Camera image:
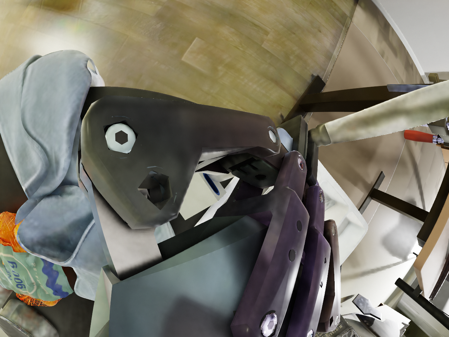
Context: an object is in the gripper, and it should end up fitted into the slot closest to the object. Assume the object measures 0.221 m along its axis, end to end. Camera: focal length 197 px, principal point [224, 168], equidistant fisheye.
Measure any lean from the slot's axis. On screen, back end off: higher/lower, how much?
Lower, 11°
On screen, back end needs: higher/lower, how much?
Higher, 11°
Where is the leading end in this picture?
[208, 173]
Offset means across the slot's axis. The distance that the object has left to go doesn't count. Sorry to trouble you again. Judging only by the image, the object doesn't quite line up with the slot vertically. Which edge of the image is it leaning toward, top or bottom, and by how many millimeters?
Top, 9.2 mm
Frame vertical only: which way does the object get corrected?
Toward the bottom
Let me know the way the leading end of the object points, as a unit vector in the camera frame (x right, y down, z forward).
[-0.62, 0.20, 0.76]
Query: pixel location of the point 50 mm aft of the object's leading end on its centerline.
[244, 161]
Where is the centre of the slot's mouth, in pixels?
[211, 183]
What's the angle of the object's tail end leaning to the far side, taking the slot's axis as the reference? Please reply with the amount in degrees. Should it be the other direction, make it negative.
-22
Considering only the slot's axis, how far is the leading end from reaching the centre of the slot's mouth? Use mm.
2.5 mm
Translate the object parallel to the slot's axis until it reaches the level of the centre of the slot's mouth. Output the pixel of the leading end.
[206, 175]
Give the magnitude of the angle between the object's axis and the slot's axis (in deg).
25°
